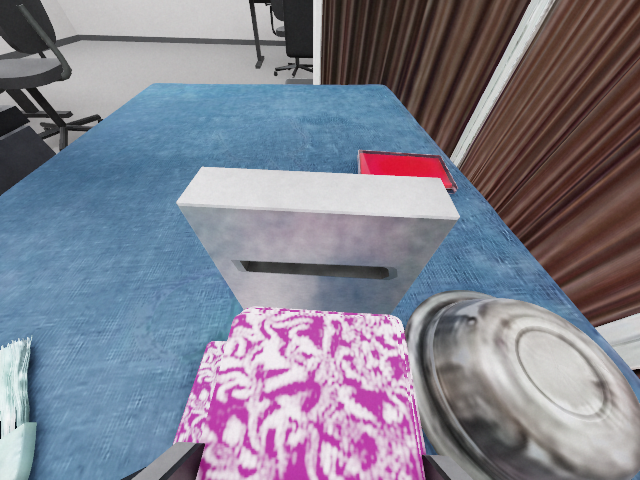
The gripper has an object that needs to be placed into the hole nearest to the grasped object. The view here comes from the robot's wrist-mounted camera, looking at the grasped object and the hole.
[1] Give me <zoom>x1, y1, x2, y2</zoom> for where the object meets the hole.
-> <zoom>140, 180, 440, 480</zoom>
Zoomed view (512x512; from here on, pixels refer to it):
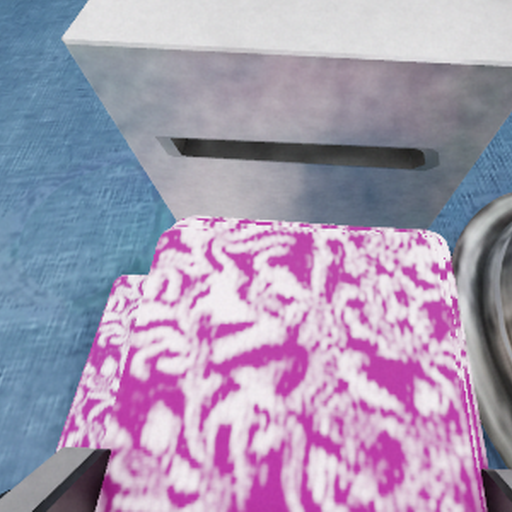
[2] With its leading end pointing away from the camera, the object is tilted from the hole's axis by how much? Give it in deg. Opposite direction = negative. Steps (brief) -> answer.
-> If it were straight, the object would be seen about 68° from end-on
It's seen about 70° from end-on
Its rear end leans 70 - 68 = 2° further from the camera, so its leading end points nearer to the camera
So: -2
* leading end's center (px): (309, 224)
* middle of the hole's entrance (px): (299, 152)
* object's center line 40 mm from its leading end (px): (296, 480)
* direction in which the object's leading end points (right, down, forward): [0.05, -0.79, 0.61]
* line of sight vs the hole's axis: 58°
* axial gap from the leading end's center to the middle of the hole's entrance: 18.5 mm
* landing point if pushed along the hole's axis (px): (312, 153)
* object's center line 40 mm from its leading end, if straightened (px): (296, 481)
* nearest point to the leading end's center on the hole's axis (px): (294, 224)
